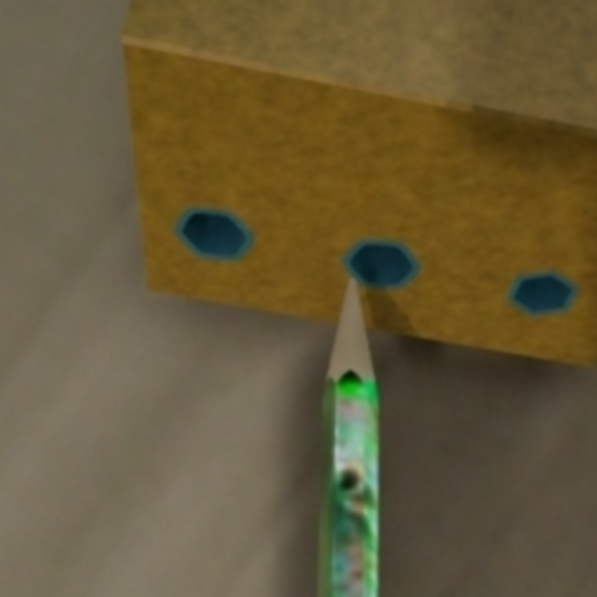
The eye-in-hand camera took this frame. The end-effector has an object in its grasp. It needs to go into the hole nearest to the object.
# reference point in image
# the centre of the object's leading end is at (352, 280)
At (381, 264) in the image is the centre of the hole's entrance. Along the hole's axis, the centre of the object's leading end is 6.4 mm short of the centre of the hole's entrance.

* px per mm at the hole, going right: 6.6
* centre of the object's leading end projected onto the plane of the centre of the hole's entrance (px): (356, 244)
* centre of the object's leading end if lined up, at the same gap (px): (377, 300)
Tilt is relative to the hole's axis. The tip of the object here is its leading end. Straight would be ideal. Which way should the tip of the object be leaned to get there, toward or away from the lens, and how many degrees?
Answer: Toward the lens, 2.7°
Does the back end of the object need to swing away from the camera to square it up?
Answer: Yes
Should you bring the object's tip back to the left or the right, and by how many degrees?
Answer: The right, 5.3°
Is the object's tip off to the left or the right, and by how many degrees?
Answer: The left, 5.3°
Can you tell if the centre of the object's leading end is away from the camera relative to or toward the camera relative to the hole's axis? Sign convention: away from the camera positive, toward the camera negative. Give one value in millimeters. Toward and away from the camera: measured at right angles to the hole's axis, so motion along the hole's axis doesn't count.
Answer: -4.0
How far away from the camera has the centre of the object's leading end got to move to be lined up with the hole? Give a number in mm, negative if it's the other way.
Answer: 4.0
